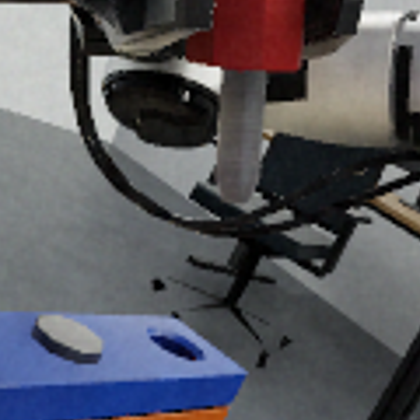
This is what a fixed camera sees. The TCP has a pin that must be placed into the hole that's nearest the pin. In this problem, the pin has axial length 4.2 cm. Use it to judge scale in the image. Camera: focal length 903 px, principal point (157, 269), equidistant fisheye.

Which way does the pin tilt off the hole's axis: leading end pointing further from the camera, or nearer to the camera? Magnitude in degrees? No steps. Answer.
5 degrees further
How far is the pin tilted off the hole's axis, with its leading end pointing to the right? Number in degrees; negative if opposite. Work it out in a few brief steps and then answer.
Leading end at (235, 202)
30 mm back along its center line: (248, 11)
If it were straight, that would be at (319, 30)
The difference has a component of 72.0 px to the left
At about 6.53 px/mm, that's 72.0 / 6.53 = 11.0 mm
Its top leans asin(11.0 / 30) = 22° that way, so its leading end points to the right
Answer: +22
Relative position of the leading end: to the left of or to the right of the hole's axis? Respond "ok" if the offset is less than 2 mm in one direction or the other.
ok
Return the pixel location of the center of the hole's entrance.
(175, 344)
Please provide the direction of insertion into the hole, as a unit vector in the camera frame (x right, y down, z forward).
[-0.42, 0.87, 0.25]
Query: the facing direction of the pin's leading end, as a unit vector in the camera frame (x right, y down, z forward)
[-0.05, 0.95, 0.30]
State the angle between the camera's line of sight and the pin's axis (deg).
77
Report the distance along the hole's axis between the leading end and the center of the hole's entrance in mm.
24.4 mm
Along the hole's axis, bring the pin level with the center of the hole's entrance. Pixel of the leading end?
(169, 333)
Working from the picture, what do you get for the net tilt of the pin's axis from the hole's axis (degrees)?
22
